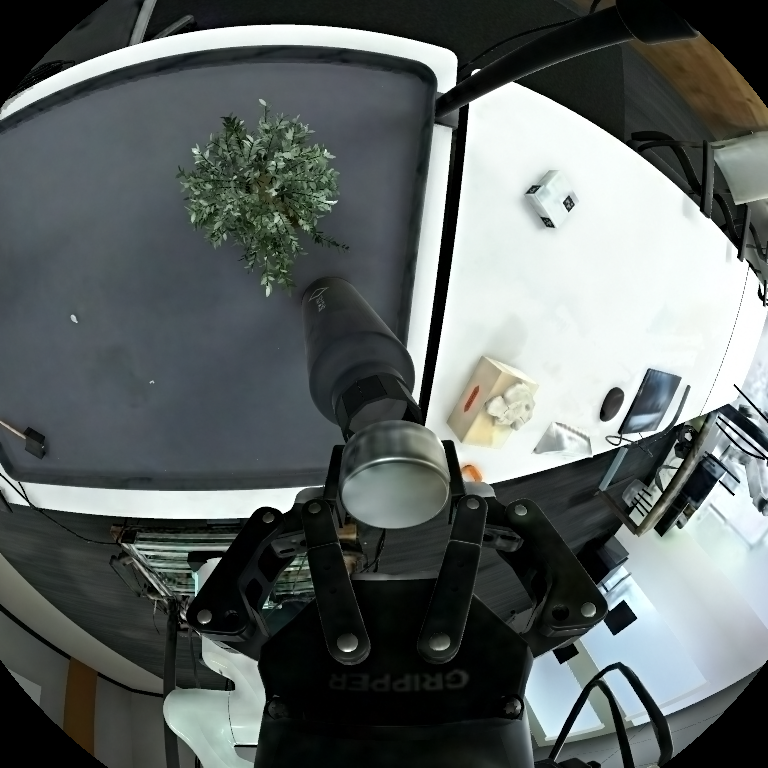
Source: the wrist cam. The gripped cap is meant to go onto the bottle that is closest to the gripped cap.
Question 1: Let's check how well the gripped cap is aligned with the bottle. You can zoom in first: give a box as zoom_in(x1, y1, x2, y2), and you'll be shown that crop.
zoom_in(300, 360, 490, 550)
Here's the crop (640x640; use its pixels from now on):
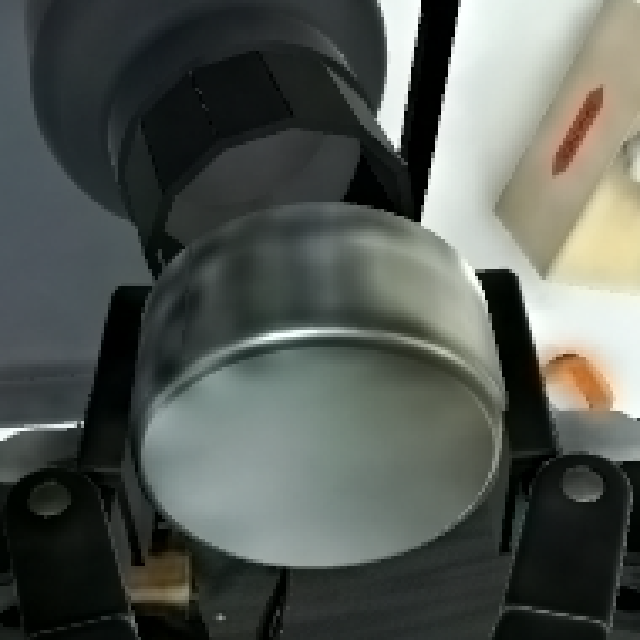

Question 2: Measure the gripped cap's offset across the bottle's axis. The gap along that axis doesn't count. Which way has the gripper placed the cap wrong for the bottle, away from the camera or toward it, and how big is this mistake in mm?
Away from the camera, 3 mm.

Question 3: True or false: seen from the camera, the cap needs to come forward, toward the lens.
True

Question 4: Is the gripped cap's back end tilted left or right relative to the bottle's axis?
Left

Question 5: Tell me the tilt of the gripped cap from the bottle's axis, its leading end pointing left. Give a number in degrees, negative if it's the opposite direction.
-14

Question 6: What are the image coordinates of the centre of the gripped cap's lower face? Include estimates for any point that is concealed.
[315, 339]

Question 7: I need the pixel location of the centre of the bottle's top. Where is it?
[284, 240]

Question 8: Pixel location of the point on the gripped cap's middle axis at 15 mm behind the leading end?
[319, 416]

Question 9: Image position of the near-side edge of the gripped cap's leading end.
[259, 208]

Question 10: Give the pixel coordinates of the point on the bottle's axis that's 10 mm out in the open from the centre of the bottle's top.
[302, 279]

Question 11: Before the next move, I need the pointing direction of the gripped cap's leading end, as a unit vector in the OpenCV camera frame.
[-0.01, -0.51, 0.86]

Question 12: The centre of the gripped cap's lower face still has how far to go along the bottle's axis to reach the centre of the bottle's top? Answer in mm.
20 mm

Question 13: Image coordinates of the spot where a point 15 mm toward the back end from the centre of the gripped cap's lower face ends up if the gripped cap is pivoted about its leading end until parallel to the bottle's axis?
[347, 411]

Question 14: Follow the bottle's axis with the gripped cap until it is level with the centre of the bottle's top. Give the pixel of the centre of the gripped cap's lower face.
[280, 258]
